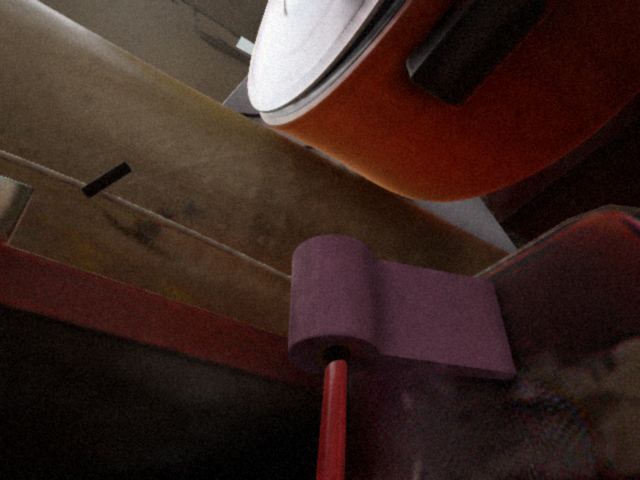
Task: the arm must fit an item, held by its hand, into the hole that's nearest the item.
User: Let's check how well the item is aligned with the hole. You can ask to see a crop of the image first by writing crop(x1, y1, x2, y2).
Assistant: crop(230, 210, 480, 460)
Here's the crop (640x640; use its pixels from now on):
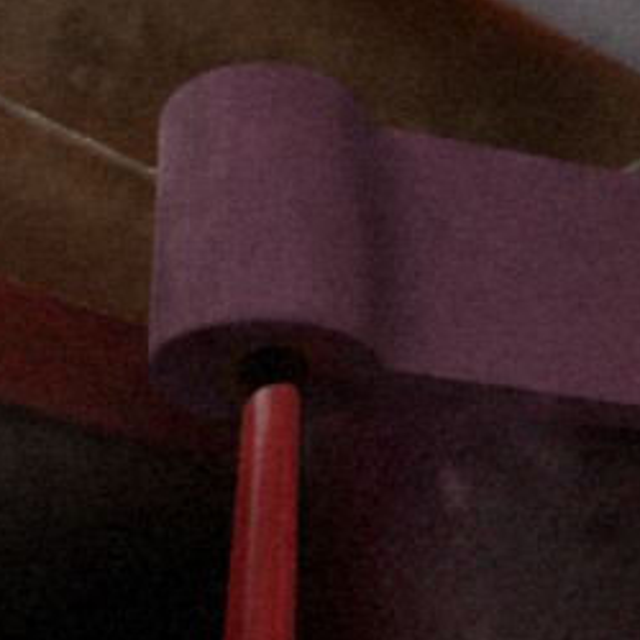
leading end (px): (270, 406)
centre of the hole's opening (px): (266, 375)
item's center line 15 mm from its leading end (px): (265, 512)
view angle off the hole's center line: 64.4°
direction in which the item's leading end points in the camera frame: [0.06, -0.68, 0.73]
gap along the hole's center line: 9.5 mm
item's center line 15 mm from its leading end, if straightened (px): (272, 520)
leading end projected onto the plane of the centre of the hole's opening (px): (269, 340)
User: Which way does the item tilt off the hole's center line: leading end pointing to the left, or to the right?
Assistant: right
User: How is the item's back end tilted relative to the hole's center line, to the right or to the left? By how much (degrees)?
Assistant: 3.1° left
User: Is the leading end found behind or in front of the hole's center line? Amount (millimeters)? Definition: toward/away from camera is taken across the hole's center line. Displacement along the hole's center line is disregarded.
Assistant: 10.7 mm in front
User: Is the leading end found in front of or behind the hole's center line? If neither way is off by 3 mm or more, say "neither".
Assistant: in front
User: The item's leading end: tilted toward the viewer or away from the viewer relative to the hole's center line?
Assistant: away
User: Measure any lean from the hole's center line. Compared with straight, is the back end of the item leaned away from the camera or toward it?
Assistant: Toward the camera
